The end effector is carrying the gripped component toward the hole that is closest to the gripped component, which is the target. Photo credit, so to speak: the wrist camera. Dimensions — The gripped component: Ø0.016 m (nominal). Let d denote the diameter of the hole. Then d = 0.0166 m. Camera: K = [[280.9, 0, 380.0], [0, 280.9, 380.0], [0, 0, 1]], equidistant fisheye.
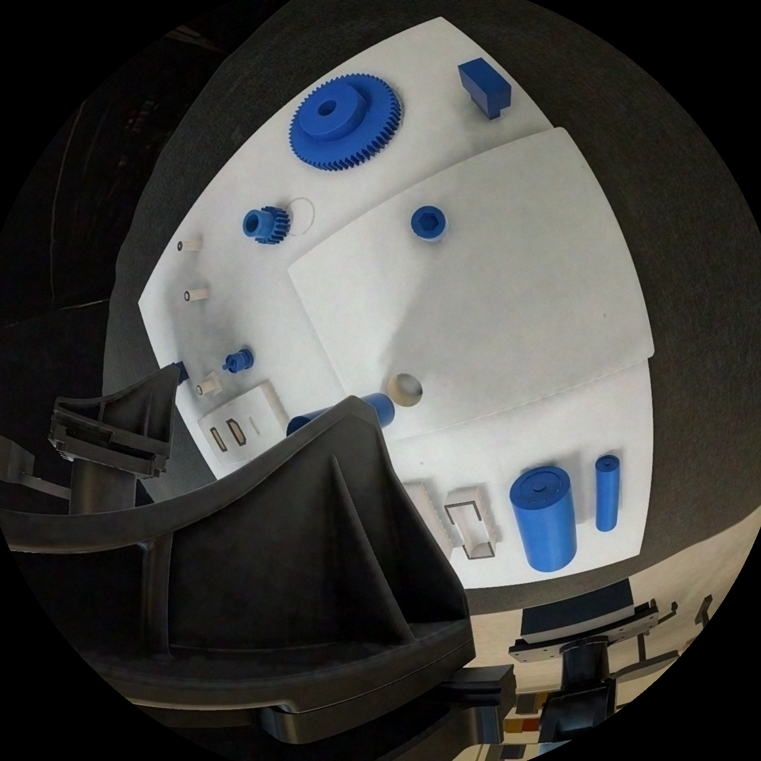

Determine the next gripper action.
Swing the gripped component's rear end 7° right and 12° down in the image, pivoting on its leading end. Move the gripped component 8.1 mm right and 6.0 mm up in the image. Then push it straight in.
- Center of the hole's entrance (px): (404, 390)
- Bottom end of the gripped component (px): (379, 410)
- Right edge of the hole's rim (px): (422, 393)
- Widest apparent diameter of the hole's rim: 36 px
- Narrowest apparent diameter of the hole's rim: 32 px
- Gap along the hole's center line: 12.2 mm
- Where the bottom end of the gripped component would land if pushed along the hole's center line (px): (388, 399)
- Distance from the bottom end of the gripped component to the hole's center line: 10.1 mm
